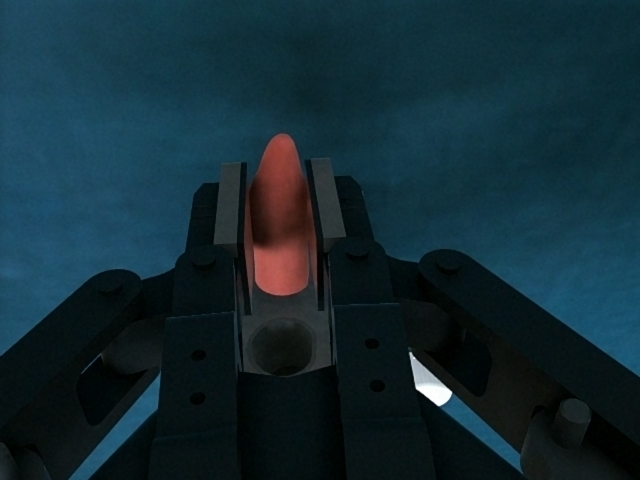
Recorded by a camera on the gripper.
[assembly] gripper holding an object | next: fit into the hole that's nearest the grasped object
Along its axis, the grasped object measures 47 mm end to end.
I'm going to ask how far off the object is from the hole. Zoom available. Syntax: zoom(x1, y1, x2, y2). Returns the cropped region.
zoom(120, 110, 470, 460)
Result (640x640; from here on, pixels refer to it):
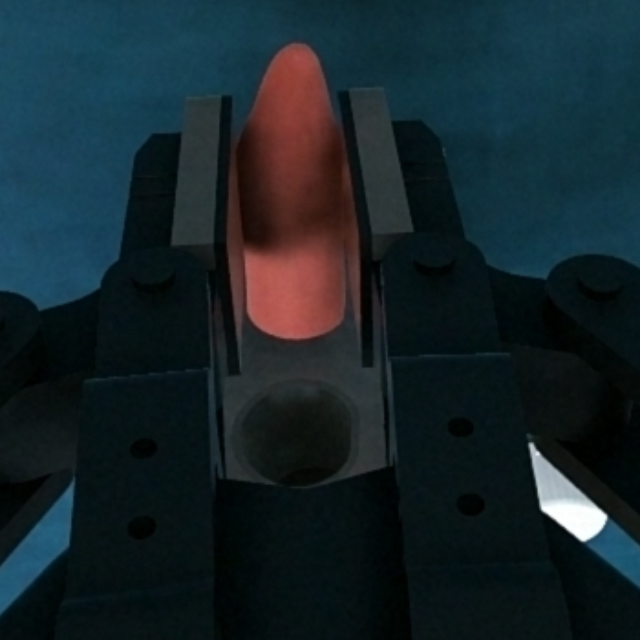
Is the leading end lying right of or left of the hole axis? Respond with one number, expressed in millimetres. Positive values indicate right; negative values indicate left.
3.8
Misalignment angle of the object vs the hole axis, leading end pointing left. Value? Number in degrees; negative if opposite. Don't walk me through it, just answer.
6
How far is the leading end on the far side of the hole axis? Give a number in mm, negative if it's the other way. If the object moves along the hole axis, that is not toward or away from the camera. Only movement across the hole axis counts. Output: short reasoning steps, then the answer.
Leading end at (297, 305), hole at (297, 435)
Gap along the axis ≈ 19.1 mm
Pushed straight in, it lands at (308, 371)
Its miss has a component of 60.1 px away from the camera
Scale that way ≈ 5.14 px/mm
Offset = 60.1 / 5.14 = 11.7 mm
Answer: 11.7
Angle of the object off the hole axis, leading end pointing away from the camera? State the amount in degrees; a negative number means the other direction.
-12
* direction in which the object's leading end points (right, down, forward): [-0.01, 0.79, 0.61]
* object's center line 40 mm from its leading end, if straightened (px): (266, 126)
